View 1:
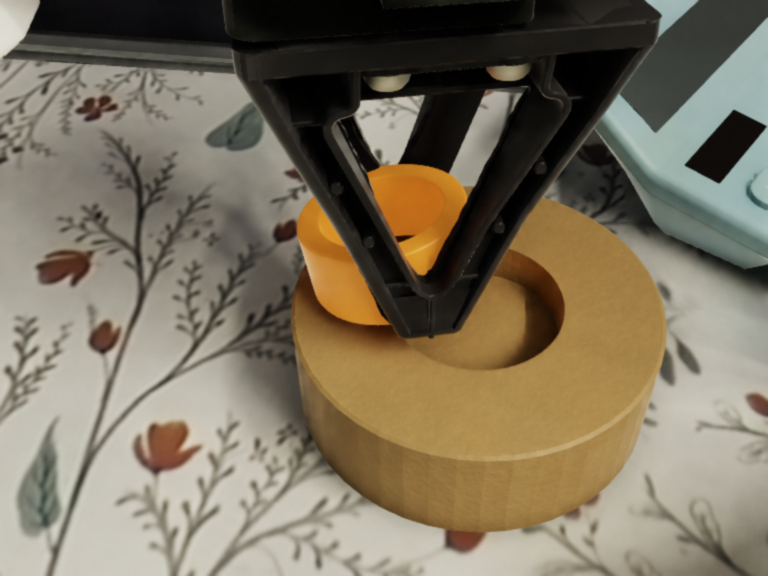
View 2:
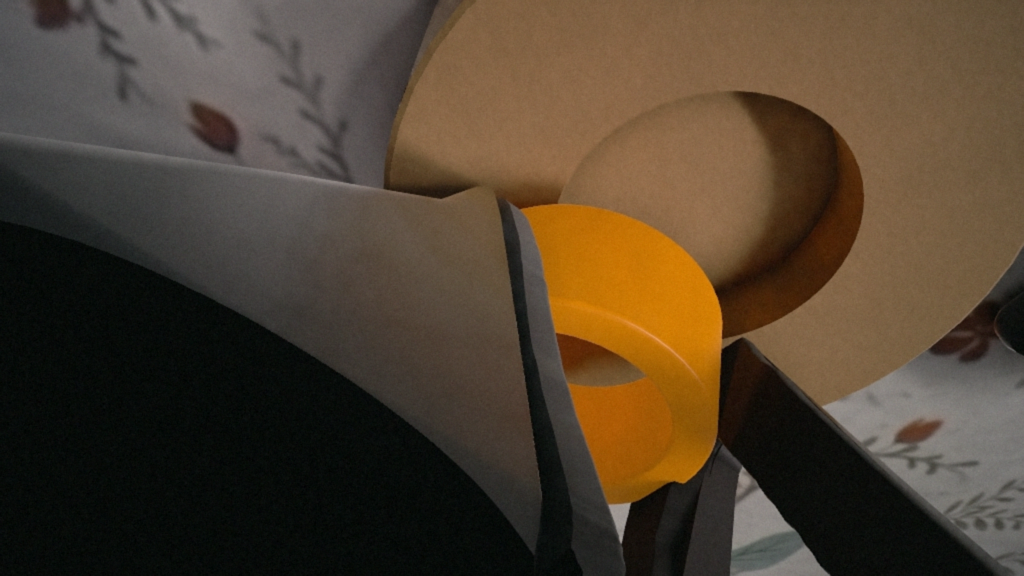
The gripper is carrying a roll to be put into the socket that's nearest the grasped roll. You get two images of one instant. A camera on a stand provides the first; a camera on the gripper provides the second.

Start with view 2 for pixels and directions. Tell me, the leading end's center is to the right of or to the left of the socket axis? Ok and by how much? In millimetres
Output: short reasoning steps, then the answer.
Leading end at (578, 317), socket at (703, 233)
Gap along the axis ≈ 5.4 mm
Pushed straight in, it lands at (577, 292)
Its miss has a component of 134.2 px to the left
Scale that way ≈ 7.25 px/mm
Offset = 134.2 / 7.25 = 18.5 mm
So: left, 18.5 mm
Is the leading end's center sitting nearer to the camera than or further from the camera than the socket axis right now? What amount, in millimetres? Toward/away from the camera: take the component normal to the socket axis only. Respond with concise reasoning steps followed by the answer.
View 2: leading end at (578, 317), socket at (703, 233)
View 1: leading end at (394, 271), socket at (476, 302)
Let g be the gap along the axis, d the offset away from view 2's camera, and s the offset to the right in view 2
s ≈ -18.5 mm
In view 2 it looks 6.1 mm out along the axis: 0.61 g + 0.79 d + 0.12 s = 6.1
In view 1 it looks 5.6 mm out along the axis: 0.69 g - 0.64 d - 0.33 s = 5.6
Solving: g = 5.3 mm, d = 6.5 mm
So: further, 6.5 mm
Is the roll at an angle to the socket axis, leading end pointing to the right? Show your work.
Leading end at (578, 317)
10 mm back along its center line: (565, 369)
If it were straight, that would be at (581, 369)
The difference has a component of 16.6 px to the left
At about 7.72 px/mm, that's 16.6 / 7.72 = 2.2 mm
Its back end leans asin(2.2 / 10) = 13° that way, so its leading end points to the right
So: yes
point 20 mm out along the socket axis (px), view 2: (734, 336)
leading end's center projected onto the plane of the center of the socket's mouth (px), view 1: (395, 287)
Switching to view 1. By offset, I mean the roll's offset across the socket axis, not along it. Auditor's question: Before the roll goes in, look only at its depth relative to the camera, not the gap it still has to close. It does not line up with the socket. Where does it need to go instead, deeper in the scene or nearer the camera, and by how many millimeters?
Nearer the camera, 3.9 mm
